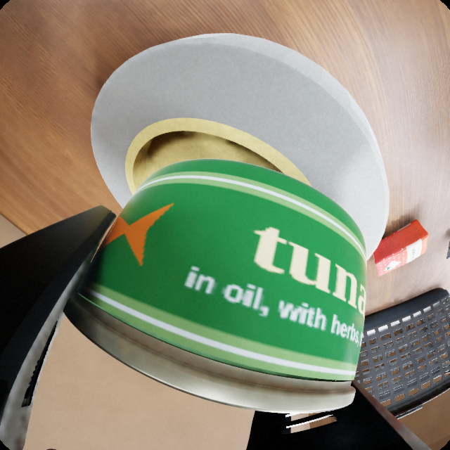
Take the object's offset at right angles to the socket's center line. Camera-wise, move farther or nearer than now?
Farther

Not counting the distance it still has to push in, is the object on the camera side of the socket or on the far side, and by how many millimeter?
On the camera side, 14 mm.

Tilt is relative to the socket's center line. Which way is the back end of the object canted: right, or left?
It's canted right.

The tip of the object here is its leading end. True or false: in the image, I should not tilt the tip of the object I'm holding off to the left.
True

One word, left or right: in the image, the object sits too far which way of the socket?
right
